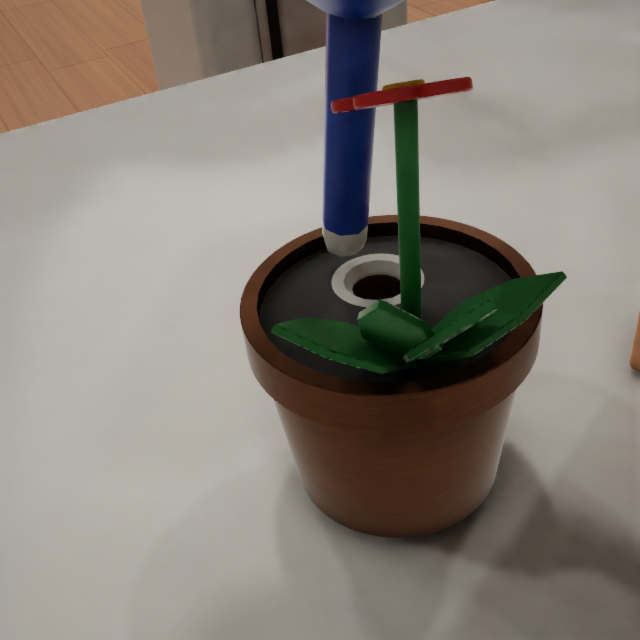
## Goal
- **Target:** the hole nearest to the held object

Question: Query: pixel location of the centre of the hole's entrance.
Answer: [377, 279]

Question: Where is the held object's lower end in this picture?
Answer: [343, 245]

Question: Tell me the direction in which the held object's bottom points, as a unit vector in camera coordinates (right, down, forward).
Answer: [-0.01, 0.72, 0.69]

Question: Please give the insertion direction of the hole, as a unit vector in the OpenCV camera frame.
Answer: [0.09, 0.78, 0.61]

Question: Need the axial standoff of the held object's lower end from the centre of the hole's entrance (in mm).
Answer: 6.2 mm

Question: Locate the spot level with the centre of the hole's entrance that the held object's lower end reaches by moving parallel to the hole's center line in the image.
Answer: [345, 266]

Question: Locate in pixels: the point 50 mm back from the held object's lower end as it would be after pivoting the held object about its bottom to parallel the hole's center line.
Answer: [325, 36]

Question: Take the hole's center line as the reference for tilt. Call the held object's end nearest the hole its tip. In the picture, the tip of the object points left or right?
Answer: left

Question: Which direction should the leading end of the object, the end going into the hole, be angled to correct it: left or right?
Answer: right

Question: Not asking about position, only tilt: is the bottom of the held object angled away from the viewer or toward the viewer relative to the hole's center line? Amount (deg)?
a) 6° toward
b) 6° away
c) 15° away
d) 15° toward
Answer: b

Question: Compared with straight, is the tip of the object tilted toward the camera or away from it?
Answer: The tip is tilted 6° away from the camera.

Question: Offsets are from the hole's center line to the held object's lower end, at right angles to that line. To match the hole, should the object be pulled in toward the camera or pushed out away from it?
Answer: Pulled in

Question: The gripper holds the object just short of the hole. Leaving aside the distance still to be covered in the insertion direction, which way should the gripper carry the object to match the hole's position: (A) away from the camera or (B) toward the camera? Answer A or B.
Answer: B

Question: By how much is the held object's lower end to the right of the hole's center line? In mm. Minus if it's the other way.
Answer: -7.4
